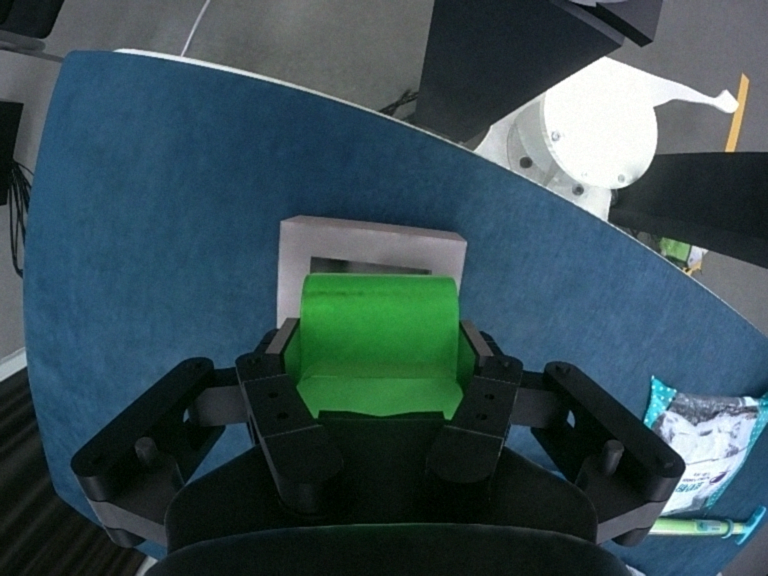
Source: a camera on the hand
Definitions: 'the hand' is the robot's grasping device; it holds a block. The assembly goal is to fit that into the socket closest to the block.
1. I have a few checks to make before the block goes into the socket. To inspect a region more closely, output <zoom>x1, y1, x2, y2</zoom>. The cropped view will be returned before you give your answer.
<zoom>270, 170, 590, 490</zoom>
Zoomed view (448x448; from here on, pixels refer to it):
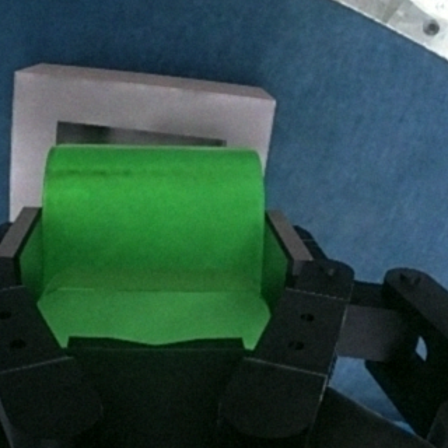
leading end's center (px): [151, 235]
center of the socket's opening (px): [133, 210]
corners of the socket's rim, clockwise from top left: [57, 120], [227, 140], [203, 291], [50, 272]
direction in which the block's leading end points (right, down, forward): [-0.02, -0.08, 1.00]
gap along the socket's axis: 26.4 mm
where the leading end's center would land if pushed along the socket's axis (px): [155, 209]
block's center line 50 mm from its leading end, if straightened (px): [139, 311]
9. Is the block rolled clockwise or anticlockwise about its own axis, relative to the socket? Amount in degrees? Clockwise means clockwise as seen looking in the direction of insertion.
anticlockwise, 5°
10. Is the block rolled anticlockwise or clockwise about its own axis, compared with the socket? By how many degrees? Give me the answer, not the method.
anticlockwise, 5°
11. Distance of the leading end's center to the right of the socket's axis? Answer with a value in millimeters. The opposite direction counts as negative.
8.6
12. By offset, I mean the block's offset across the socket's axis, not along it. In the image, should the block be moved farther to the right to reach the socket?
No
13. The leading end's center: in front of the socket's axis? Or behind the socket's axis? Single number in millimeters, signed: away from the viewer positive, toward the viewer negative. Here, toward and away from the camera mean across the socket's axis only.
-2.6
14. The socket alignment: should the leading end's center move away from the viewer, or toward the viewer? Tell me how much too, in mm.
away, 2.6 mm
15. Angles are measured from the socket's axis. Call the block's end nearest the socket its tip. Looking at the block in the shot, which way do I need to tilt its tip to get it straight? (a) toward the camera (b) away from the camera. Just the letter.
a
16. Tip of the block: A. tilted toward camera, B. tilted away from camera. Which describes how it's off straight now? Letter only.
B
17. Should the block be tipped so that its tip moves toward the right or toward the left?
Its tip should move toward the right.
